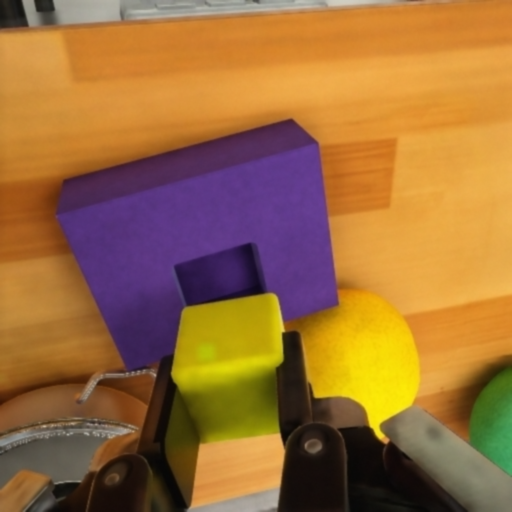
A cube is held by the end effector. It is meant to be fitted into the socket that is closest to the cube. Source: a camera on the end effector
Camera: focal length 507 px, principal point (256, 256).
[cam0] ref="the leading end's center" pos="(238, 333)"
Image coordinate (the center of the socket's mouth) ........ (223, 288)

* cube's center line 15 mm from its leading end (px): (237, 367)
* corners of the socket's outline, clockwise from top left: (169, 266), (256, 240), (271, 308), (192, 333)
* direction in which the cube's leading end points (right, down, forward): [-0.02, -0.52, 0.85]
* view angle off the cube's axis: 40°
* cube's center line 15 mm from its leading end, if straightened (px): (249, 366)
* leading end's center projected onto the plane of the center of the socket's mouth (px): (223, 289)

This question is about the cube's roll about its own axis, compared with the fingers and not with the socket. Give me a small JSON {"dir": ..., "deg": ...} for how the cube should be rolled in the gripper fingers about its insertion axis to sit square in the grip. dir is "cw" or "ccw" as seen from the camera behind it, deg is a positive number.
{"dir": "ccw", "deg": 2}

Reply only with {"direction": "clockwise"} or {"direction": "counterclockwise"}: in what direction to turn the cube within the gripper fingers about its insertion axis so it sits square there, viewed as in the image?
{"direction": "counterclockwise"}

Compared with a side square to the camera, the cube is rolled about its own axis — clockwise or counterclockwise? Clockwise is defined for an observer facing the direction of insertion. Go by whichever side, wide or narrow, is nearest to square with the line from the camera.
counterclockwise

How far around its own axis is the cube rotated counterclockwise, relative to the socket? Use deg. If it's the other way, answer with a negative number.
0

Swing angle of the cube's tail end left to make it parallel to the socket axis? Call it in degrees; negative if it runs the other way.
-13

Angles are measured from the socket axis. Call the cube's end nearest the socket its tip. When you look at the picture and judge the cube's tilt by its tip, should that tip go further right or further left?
The tip should go further left.
